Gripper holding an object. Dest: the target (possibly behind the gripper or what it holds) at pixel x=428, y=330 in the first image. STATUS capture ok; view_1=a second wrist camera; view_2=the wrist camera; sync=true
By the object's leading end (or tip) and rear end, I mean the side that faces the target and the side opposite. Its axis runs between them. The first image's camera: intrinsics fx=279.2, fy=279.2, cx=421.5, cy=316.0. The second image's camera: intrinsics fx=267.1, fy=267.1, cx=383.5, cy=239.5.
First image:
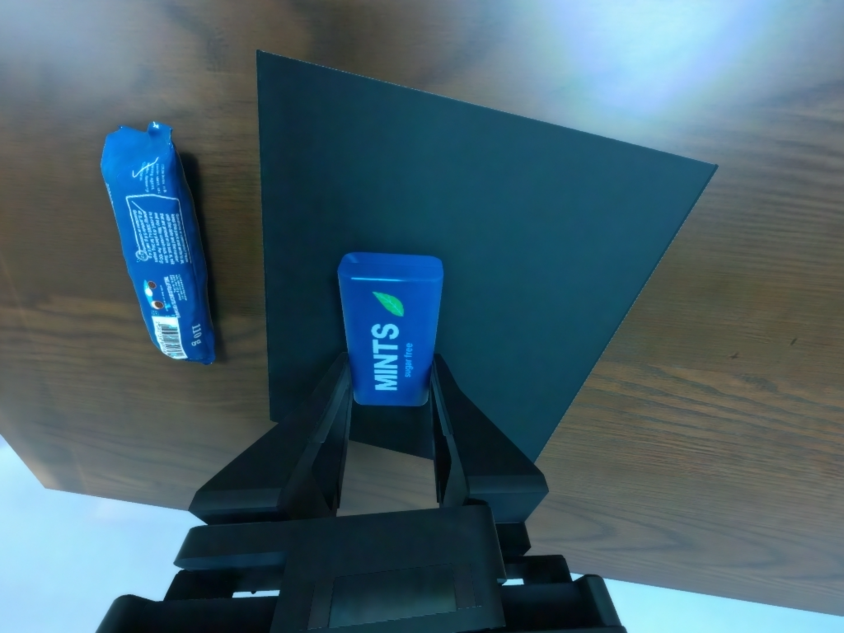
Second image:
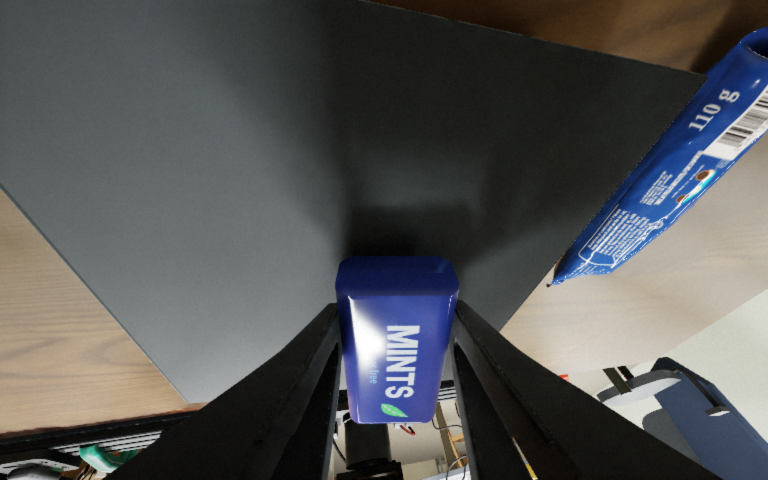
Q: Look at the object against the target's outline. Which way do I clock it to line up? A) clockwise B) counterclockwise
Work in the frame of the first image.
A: A
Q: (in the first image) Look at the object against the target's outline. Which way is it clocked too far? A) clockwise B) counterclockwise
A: B
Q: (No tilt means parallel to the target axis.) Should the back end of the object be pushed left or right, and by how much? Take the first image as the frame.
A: Left, 9°
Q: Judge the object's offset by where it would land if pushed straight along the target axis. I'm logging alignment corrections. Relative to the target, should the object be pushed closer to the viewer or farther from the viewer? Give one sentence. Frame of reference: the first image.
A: It should be pushed farther from the viewer.
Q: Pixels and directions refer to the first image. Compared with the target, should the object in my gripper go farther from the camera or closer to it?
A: It should go farther from the camera.
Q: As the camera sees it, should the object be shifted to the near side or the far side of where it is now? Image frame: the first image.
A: the far side
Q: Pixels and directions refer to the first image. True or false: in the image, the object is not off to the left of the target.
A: False
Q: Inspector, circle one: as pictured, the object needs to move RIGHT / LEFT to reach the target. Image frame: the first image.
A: Right
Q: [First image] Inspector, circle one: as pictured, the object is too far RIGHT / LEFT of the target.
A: Left
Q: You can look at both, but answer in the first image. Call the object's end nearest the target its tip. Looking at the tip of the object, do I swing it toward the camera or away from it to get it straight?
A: Away
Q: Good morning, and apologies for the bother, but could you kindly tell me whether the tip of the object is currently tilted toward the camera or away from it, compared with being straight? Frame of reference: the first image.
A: Toward
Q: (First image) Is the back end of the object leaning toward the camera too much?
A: No
